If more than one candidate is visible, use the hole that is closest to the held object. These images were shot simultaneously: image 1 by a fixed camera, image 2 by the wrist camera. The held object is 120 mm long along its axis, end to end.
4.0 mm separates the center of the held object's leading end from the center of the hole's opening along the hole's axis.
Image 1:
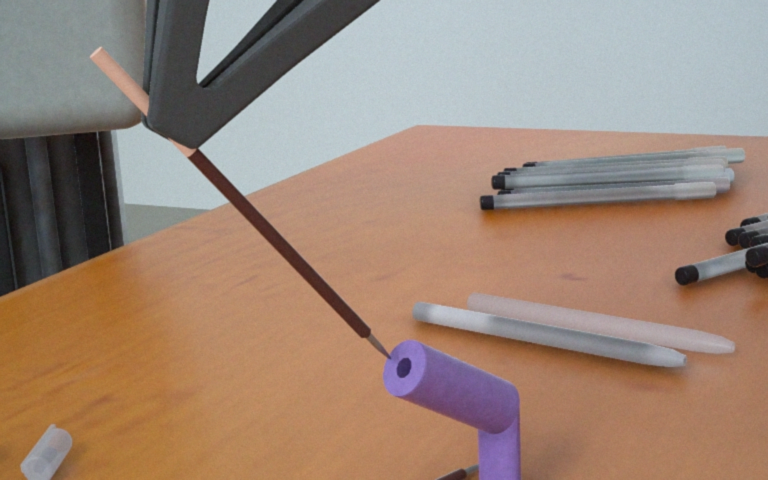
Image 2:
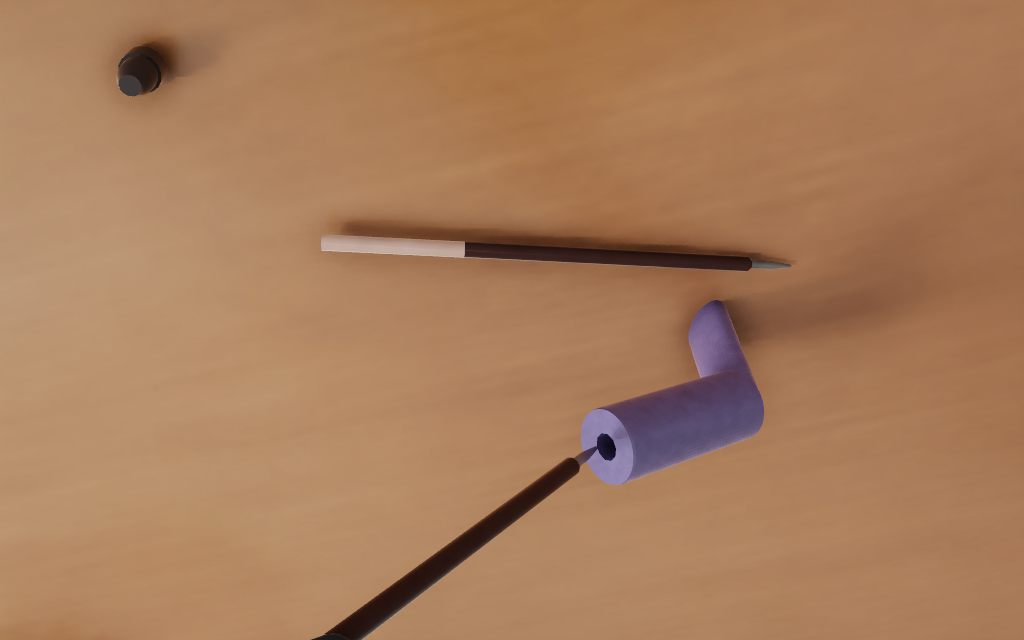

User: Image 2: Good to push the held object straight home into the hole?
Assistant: No. Swing the held object's back end 10 degrees up in the image and 20 degrees away from the camera, pivoting on its leading end. Shift the held object 2.0 mm away from the camera. Then slide it straight in.
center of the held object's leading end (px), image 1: x=391, y=359
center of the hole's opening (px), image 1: x=403, y=367
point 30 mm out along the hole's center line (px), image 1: x=328, y=336
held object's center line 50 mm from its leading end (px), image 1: x=278, y=242
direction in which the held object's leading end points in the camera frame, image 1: [0.61, 0.67, 0.42]
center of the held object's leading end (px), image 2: x=597, y=447
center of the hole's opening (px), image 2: x=606, y=447
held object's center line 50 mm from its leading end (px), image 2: x=468, y=543
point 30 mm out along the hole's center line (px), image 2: x=494, y=483
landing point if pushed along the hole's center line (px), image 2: x=611, y=442
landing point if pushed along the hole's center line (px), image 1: x=400, y=363
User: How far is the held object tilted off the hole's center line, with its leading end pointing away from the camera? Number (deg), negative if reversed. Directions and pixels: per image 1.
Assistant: -10
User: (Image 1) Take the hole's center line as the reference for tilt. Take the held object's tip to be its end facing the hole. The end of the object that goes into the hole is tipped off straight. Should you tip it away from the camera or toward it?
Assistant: away
